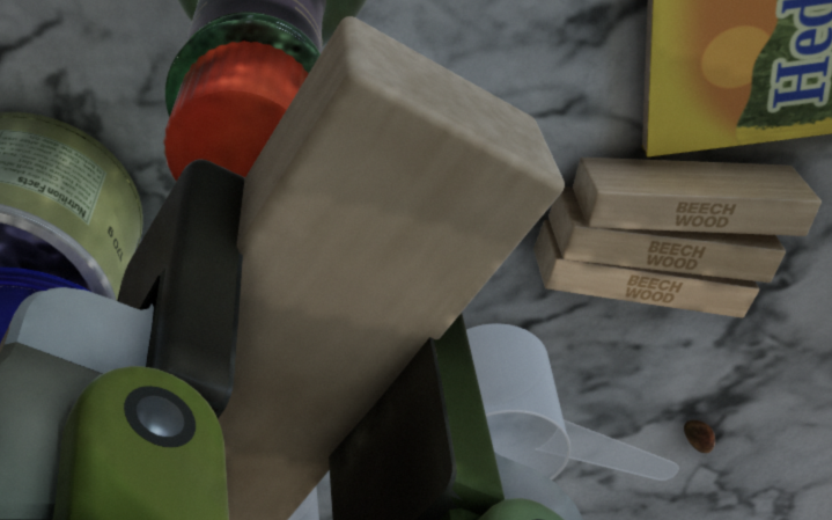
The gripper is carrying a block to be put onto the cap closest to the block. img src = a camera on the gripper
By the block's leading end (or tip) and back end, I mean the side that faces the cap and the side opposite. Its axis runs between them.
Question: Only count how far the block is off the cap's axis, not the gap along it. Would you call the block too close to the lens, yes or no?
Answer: No

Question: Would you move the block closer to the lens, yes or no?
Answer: Yes

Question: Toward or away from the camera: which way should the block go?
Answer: Toward the camera

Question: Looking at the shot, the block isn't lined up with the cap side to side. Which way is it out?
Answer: Right

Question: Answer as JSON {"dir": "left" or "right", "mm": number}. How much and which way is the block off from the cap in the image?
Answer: {"dir": "right", "mm": 7}

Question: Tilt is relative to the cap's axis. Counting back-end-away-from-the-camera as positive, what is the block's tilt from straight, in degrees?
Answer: -2 degrees

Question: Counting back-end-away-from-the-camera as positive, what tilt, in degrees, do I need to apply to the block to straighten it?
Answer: 2 degrees

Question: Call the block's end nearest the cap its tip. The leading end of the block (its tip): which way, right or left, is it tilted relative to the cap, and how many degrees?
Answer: Left, 2°

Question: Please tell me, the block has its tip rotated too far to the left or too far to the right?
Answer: Too far to the left.
